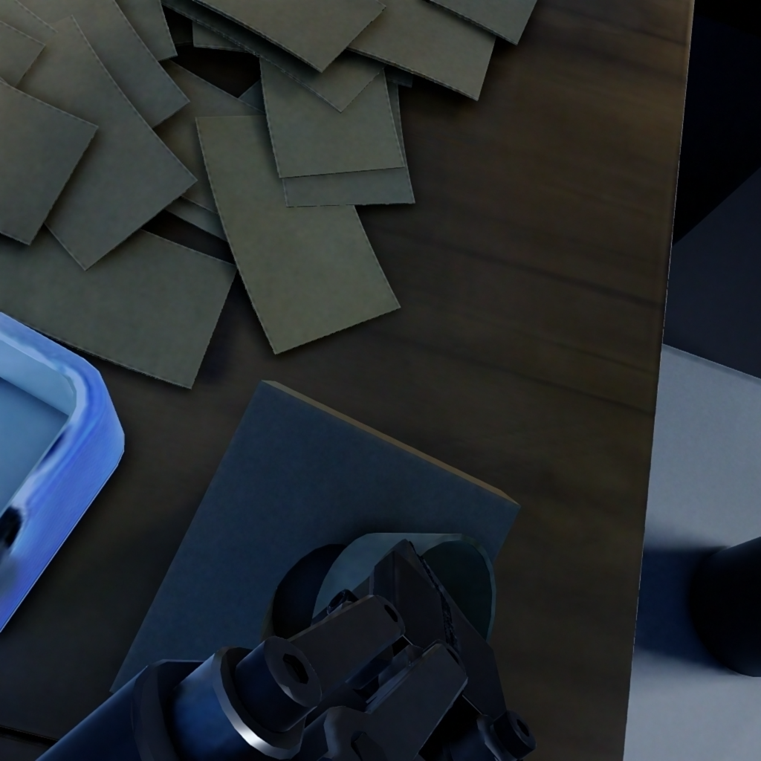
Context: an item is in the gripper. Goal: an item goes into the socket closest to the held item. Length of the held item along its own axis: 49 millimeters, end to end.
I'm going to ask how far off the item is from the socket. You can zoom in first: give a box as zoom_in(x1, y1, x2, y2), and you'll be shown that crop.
zoom_in(190, 451, 500, 761)
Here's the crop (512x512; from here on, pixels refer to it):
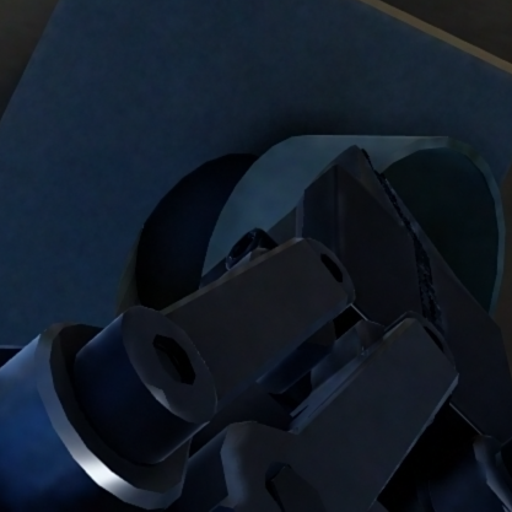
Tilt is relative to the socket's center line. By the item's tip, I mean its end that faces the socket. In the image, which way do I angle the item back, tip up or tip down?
Tip up
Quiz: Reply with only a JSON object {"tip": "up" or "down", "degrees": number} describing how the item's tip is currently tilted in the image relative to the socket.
{"tip": "down", "degrees": 4}
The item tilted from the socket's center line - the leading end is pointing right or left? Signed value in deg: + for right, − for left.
-20
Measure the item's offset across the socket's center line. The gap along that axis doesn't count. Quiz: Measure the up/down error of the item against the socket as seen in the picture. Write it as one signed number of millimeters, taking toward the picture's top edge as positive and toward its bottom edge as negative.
+7.1 mm
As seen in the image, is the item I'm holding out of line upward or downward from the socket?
upward
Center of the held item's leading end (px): [273, 246]
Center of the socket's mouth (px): [204, 272]
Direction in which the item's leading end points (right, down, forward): [-0.35, 0.09, 0.93]
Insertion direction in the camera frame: [-0.01, 0.01, 1.00]
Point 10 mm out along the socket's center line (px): [200, 289]
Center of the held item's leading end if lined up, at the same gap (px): [199, 291]
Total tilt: 20 deg
